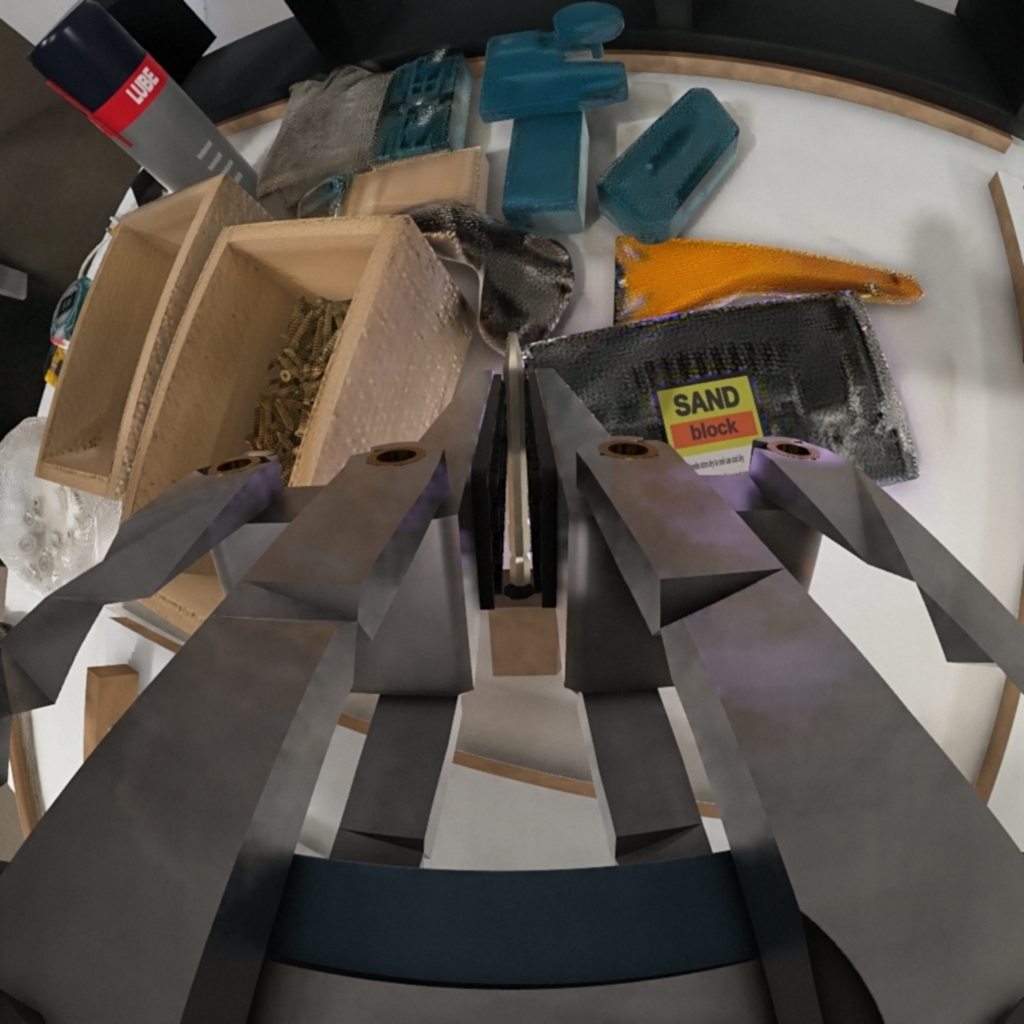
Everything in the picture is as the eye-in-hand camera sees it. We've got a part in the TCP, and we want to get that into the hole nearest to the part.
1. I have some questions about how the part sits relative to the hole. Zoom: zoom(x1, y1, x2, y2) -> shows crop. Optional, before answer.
zoom(430, 450, 590, 610)
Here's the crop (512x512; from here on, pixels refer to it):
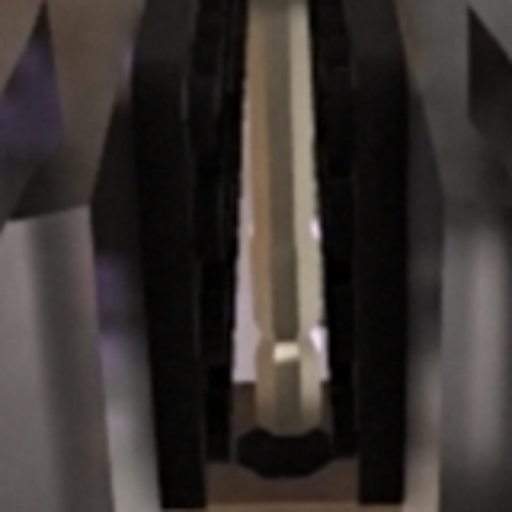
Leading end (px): [289, 414]
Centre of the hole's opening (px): [285, 449]
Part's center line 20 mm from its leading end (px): [283, 234]
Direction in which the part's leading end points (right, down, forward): [0.03, 0.86, 0.52]
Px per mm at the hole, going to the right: 10.8
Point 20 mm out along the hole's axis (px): [280, 260]
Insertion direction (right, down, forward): [0.03, 0.90, 0.44]
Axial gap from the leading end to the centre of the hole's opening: 2.1 mm
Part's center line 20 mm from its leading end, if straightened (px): [283, 225]
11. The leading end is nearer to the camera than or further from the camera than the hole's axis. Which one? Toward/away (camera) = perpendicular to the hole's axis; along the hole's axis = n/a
Further
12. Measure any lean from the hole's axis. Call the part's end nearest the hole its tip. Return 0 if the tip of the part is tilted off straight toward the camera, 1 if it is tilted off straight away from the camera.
1
